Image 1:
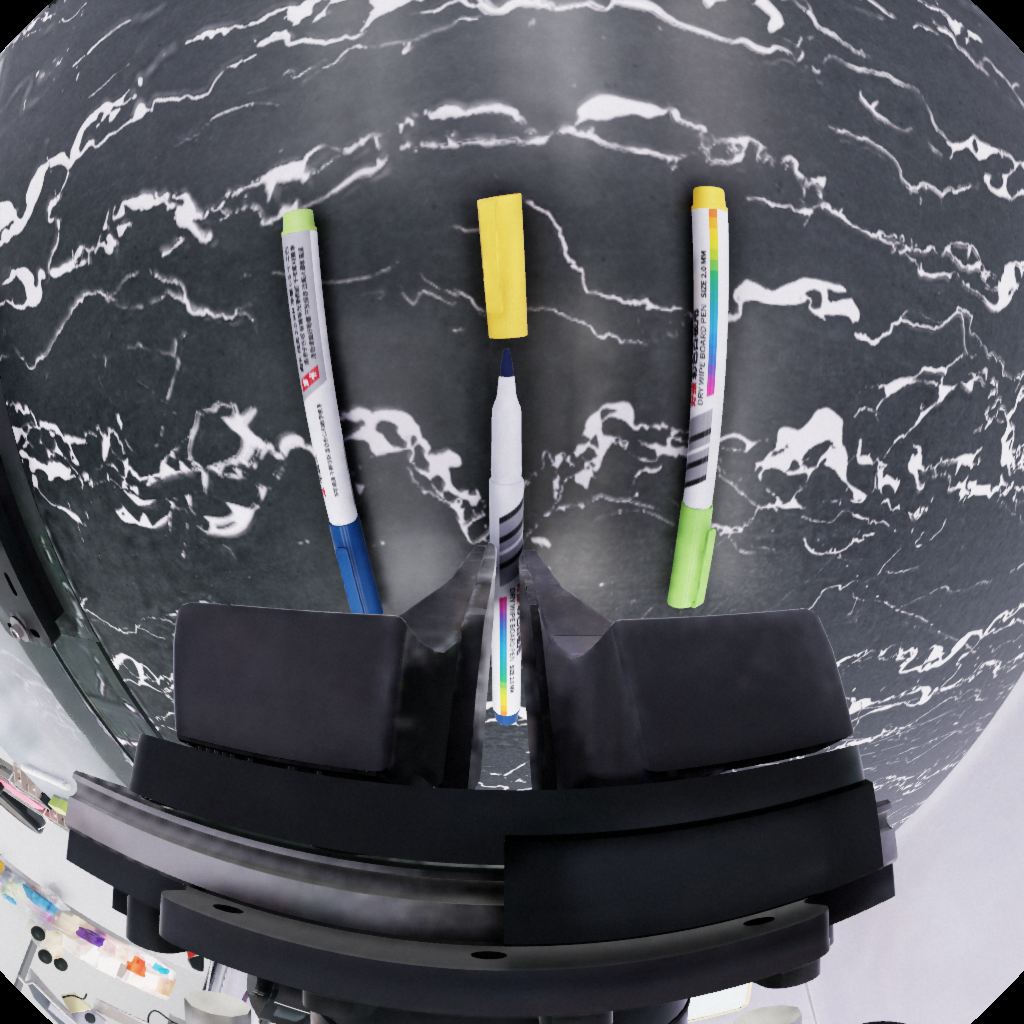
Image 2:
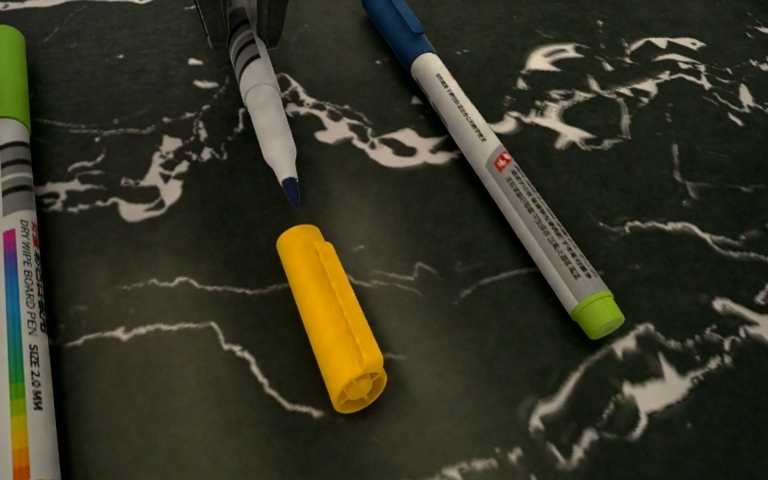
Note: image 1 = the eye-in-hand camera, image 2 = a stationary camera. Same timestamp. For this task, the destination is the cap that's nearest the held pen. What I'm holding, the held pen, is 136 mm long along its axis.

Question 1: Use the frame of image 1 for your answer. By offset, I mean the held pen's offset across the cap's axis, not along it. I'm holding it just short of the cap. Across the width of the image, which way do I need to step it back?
To the right.

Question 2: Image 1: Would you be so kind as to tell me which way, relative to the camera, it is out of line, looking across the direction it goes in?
Toward the camera

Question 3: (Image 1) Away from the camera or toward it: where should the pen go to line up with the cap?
Away from it

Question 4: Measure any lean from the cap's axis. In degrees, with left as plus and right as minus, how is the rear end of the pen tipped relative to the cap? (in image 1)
+4°

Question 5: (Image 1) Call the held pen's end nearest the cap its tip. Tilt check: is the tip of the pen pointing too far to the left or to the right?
right

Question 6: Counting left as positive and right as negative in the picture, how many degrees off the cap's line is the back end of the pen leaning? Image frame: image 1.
4°

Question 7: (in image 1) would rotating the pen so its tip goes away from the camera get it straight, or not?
no

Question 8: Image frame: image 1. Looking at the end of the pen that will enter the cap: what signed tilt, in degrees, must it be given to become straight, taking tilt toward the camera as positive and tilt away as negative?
3°
